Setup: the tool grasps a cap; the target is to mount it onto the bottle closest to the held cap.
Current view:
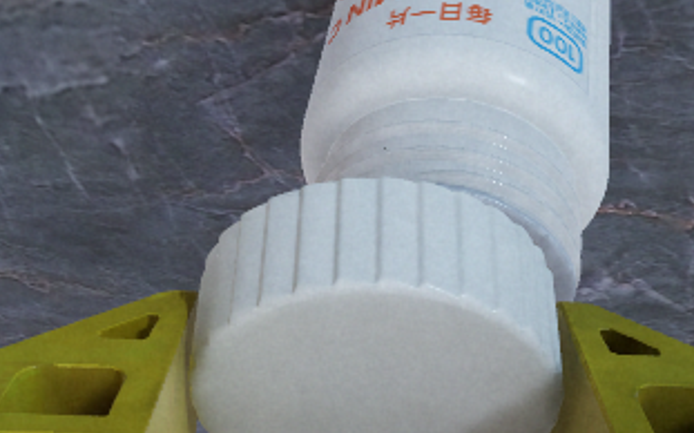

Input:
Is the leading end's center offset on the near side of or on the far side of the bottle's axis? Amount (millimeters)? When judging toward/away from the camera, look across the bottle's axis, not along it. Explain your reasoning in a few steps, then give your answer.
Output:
Leading end at [376, 299], bottle at [435, 284]
Gap along the axis ≈ 11.1 mm
Pushed straight on, it lands at [388, 229]
Its miss has a component of 46.8 px to the near side
Scale that way ≈ 5.01 px/mm
Offset = 46.8 / 5.01 = 9.3 mm
=> 9.3 mm to the near side
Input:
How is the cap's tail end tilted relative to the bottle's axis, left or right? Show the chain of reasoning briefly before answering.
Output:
Leading end at [376, 299]
10 mm back along its center line: [375, 369]
If it were straight, that would be at [363, 369]
The difference has a component of 11.1 px right
At about 8.87 px/mm, that's 11.1 / 8.87 = 1.3 mm
Its tail end leans asin(1.3 / 10) = 7° that way, so its leading end points left
=> Right
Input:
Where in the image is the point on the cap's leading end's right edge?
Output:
[551, 311]
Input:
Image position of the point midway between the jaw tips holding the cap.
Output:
[375, 327]
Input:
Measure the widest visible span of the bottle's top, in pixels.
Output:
278
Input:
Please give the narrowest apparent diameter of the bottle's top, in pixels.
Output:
173
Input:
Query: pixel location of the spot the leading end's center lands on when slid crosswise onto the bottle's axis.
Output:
[425, 354]
